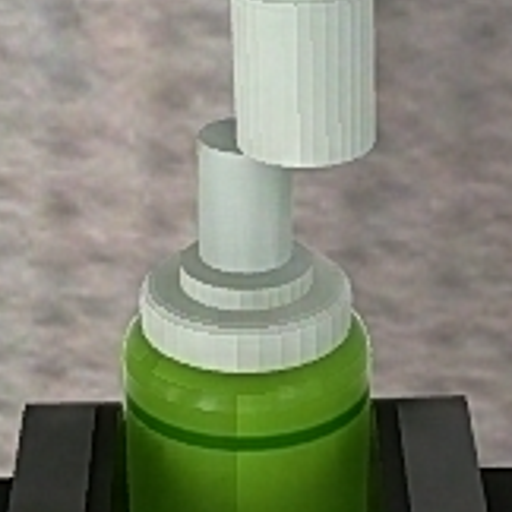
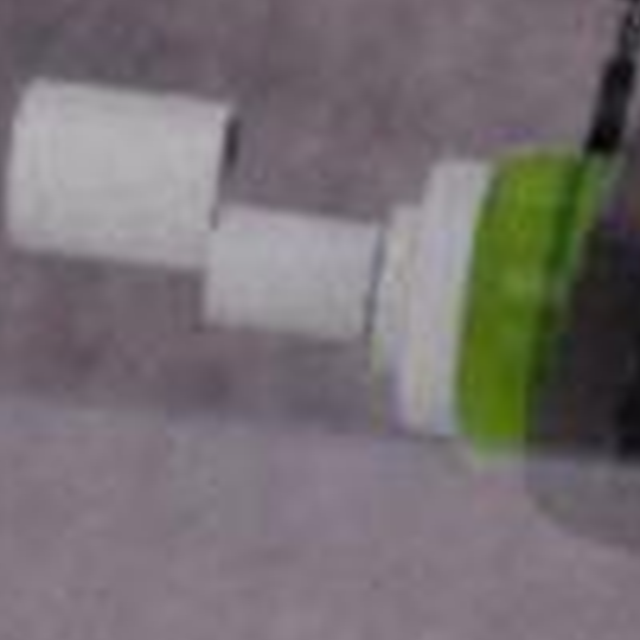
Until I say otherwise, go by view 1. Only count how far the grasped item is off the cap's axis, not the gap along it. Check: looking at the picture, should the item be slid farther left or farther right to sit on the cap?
Farther right
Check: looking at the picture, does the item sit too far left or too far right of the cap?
Too far left
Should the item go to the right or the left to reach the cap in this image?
The right
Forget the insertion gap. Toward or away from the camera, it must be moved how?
Toward the camera
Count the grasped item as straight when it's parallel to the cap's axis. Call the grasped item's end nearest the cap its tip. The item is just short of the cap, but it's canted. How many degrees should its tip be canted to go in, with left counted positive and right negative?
+2°
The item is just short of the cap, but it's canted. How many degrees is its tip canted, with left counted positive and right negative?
-2°
